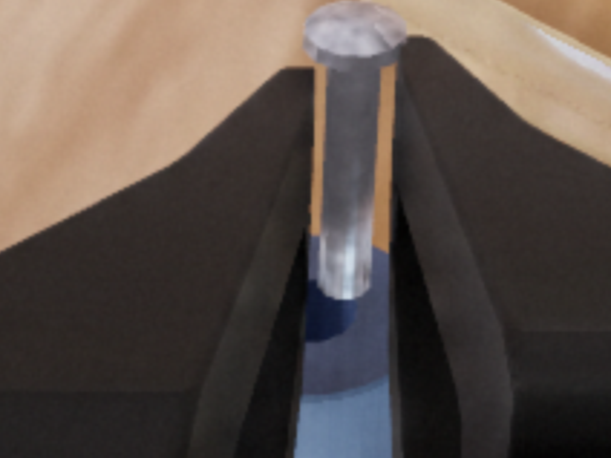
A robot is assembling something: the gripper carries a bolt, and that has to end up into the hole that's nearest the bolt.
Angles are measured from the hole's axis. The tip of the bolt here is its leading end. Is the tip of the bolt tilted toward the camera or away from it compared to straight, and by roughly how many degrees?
Away from the camera, 2°

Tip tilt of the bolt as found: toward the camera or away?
As found, the tip is tilted 2° away from the camera.

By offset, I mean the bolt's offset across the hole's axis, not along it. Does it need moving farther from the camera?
Yes.

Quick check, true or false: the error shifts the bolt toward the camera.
True

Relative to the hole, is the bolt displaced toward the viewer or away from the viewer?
Toward the viewer

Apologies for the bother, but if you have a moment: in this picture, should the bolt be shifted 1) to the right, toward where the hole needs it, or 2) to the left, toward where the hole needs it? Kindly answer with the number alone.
2

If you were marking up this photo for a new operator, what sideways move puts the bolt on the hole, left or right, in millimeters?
Left, 3.1 mm

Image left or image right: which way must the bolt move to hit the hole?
Image left
